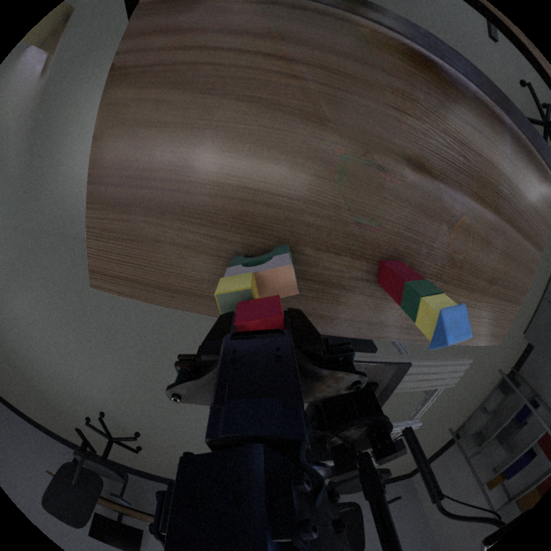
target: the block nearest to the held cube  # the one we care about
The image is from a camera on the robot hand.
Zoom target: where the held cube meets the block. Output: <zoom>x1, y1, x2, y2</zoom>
<zoom>180, 240, 330, 390</zoom>
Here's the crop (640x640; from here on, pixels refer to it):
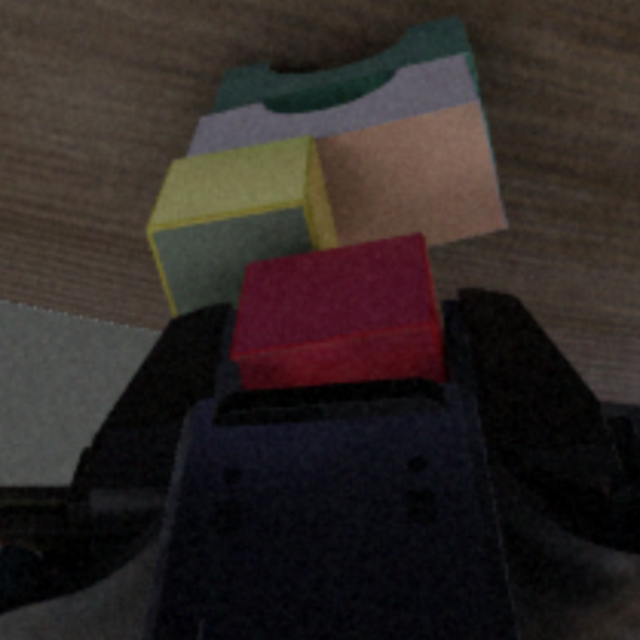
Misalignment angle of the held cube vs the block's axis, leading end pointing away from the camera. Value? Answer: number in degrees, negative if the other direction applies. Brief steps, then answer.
If it were straight, the held cube would be seen about 32° from end-on
It's seen about 31° from end-on
Its back end leans 32 - 31 = 1° closer to the camera, so its leading end points farther from the camera
Answer: 1
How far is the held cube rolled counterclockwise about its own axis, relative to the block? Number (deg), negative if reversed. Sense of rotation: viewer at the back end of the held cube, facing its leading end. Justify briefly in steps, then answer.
Across its leading end, its midline runs from x=265, y=331 to x=437, y=302
Matched to the block, that would run from x=264, y=331 to x=437, y=302
So it's rolled about 0°
Answer: 0
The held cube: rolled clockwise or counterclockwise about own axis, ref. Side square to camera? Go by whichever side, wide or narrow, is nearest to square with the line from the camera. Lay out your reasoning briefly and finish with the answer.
Across its leading end, its midline runs from x=265, y=331 to x=437, y=302
Square to the camera, that would run from x=262, y=317 to x=438, y=317
So it's rolled about 11° counterclockwise
Answer: counterclockwise
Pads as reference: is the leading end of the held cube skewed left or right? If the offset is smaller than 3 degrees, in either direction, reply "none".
none
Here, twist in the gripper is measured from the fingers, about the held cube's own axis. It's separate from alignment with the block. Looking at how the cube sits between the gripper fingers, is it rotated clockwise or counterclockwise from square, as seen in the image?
Counterclockwise
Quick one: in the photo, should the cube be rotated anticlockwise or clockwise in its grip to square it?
It should be rotated clockwise in its grip.
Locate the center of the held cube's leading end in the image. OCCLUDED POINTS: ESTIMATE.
x=350, y=317
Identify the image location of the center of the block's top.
x=245, y=288
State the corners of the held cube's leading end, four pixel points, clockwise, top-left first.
x=245, y=261, x=423, y=229, x=450, y=369, x=283, y=397
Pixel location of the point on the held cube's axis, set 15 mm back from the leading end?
x=350, y=365
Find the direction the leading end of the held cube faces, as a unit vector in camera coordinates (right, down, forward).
[-0.05, -0.36, 0.93]
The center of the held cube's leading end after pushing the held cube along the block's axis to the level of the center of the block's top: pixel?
x=350, y=302
